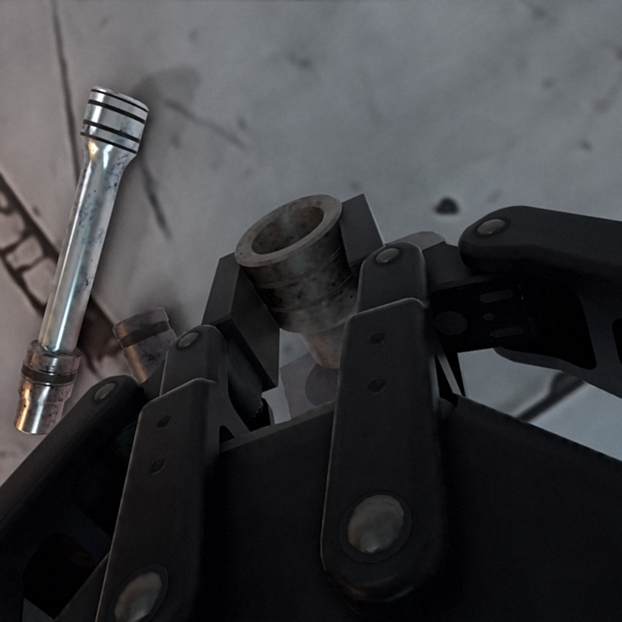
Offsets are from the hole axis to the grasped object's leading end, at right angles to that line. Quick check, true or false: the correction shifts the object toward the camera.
False

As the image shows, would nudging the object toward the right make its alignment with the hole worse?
Yes

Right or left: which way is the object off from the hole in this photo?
It's off to the right.

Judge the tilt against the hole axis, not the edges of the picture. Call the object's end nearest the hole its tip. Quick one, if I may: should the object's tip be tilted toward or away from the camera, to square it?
Toward
